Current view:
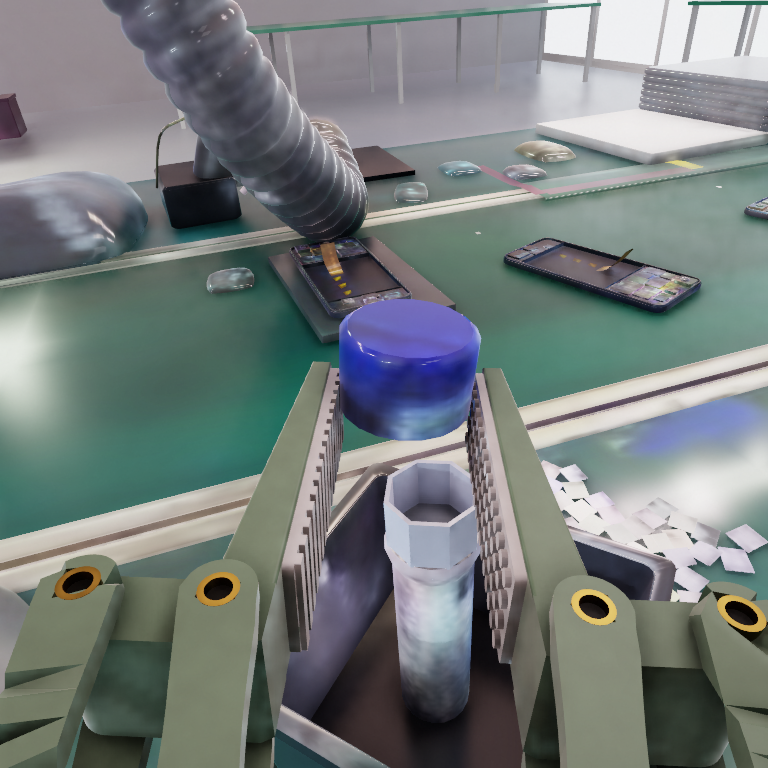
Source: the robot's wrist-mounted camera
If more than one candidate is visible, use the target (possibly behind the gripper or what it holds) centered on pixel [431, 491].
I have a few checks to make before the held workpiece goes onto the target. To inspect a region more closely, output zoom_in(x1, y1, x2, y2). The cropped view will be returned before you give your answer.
zoom_in(240, 250, 590, 600)
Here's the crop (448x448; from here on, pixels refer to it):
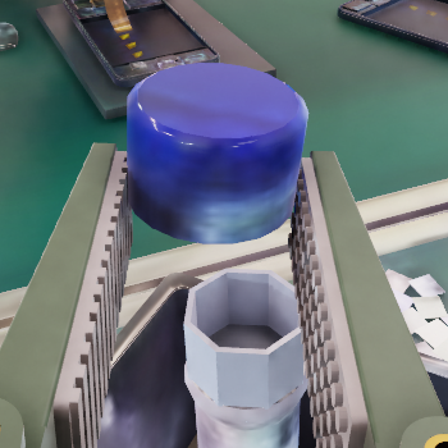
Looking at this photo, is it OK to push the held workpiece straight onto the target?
No. Swing the held workpiece's back end 6 degrees left, pivoting on its lower end. Shift the held workpiece 7 mm right. Then guide it straight on.
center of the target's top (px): [245, 308]
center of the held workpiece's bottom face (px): [210, 191]
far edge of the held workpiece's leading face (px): [210, 147]
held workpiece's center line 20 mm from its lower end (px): [217, 104]
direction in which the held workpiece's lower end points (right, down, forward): [-0.05, 0.84, 0.55]
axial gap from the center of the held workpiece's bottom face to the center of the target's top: 33 mm
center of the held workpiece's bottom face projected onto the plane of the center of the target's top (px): [215, 310]
